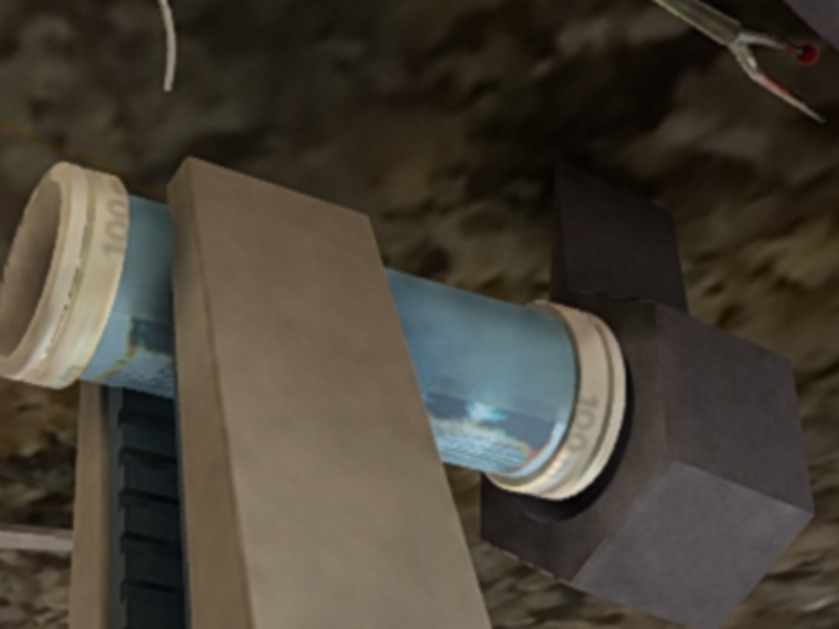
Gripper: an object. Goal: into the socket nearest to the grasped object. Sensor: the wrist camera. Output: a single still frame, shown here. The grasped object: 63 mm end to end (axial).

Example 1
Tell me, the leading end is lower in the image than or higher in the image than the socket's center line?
Higher

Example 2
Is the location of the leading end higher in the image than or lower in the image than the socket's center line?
Higher

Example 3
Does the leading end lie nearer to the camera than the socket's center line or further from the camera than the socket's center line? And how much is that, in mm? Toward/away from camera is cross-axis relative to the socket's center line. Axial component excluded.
Nearer, 2.9 mm

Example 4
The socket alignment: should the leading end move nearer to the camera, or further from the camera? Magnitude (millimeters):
Further, 2.9 mm

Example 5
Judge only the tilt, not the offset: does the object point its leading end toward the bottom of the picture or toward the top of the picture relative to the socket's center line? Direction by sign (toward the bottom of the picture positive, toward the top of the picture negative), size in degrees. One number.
-6

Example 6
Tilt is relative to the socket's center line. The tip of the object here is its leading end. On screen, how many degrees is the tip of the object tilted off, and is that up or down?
6°, up

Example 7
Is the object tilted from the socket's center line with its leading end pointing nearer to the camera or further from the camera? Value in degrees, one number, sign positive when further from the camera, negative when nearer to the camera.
0

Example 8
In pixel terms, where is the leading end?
(566, 405)

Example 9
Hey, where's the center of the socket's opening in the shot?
(564, 425)

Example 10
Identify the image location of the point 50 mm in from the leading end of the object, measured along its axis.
(136, 295)

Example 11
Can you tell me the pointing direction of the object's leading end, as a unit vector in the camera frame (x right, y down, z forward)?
[0.89, 0.29, 0.36]

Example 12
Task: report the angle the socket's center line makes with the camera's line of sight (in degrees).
54°

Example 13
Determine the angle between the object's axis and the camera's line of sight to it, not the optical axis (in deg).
54°

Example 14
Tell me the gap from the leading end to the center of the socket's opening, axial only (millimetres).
2.7 mm

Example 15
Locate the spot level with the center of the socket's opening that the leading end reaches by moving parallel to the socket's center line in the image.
(585, 413)
